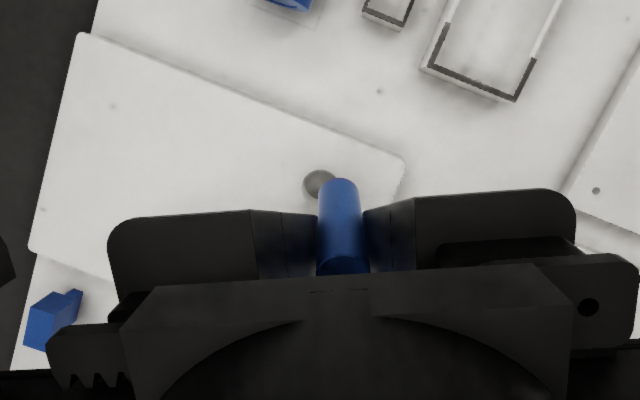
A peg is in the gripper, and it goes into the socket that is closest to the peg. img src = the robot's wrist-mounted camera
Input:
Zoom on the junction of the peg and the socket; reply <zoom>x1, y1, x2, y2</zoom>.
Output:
<zoom>220, 150, 400, 330</zoom>
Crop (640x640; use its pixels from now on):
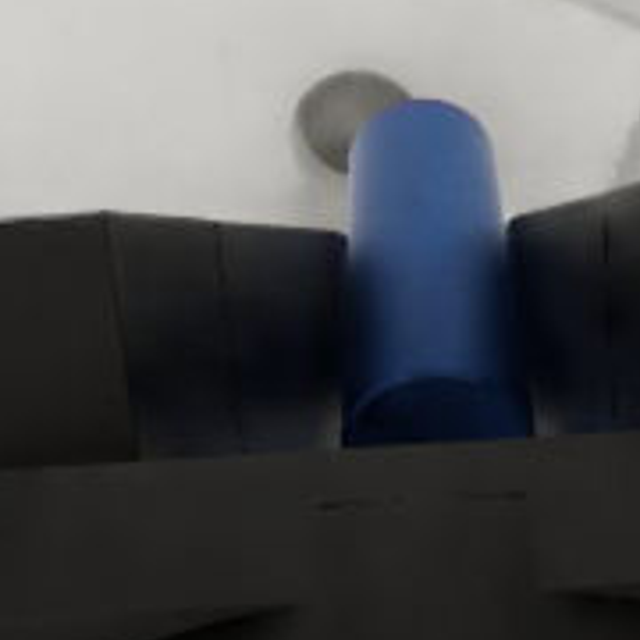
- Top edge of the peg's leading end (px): [423, 95]
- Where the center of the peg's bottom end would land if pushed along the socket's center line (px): [424, 122]

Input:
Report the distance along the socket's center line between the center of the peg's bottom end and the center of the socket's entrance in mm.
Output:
Unclear from nearly end-on: roughly 15 to 35 mm. A look from the side would settle it.
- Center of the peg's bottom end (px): [422, 161]

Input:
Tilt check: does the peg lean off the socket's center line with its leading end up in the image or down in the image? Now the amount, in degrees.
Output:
Up, 15.0 degrees

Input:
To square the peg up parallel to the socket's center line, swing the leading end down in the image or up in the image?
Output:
Down

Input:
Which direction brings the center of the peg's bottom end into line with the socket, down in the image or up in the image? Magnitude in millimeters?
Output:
Down, 2.0 mm

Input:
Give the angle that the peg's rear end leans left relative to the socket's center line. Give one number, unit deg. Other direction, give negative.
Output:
-1.6

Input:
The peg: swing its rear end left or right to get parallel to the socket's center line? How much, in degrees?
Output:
Left, 1.6 degrees
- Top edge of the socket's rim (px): [356, 70]
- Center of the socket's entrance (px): [356, 137]
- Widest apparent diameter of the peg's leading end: 145 px
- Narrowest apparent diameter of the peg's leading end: 127 px
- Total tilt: 15.1 degrees
